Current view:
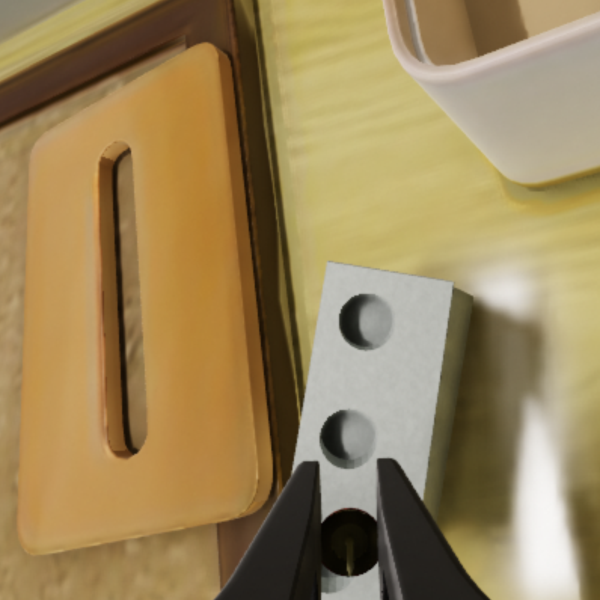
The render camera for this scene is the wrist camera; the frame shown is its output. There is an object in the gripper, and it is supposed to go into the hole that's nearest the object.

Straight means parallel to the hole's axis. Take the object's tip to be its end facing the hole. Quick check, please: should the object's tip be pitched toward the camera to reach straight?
No
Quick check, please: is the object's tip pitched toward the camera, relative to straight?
Yes
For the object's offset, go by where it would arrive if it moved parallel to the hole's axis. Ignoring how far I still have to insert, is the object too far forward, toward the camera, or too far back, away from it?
It's too far back.
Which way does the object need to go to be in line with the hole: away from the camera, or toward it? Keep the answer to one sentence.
It needs to go toward the camera.
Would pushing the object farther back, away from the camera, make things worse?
Yes
